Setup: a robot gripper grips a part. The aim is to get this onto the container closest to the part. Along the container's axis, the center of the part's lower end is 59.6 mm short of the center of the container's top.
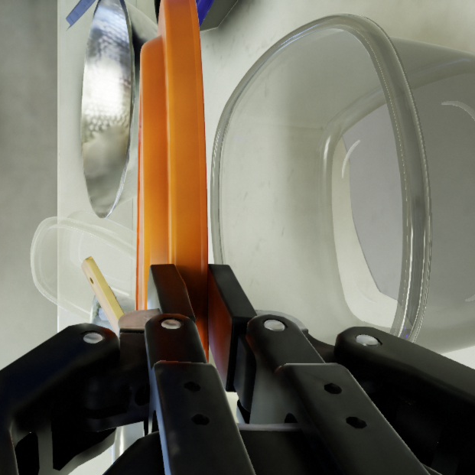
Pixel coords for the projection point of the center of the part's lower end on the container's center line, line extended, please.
(169, 211)
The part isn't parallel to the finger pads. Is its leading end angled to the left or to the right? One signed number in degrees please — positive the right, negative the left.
86
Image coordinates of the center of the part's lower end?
(181, 212)
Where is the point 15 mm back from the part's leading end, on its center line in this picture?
(148, 212)
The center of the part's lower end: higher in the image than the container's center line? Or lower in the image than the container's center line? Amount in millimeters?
0.3 mm lower
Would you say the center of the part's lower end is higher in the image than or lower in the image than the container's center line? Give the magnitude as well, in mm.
0.3 mm lower
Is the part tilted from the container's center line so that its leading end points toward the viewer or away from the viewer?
Toward
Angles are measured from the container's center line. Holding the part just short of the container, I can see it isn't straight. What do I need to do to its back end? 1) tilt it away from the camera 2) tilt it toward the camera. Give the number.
2
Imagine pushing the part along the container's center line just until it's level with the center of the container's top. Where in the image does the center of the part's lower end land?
(298, 211)
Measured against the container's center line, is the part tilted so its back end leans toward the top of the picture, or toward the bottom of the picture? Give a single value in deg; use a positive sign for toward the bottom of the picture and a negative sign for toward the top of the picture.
-1
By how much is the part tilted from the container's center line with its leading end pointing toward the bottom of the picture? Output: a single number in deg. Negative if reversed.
1
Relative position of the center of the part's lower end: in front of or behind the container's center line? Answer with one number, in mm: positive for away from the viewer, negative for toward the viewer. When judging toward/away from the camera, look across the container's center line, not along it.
-15.6
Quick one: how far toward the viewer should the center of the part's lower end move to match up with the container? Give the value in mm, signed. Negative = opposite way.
-15.6
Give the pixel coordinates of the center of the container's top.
(280, 211)
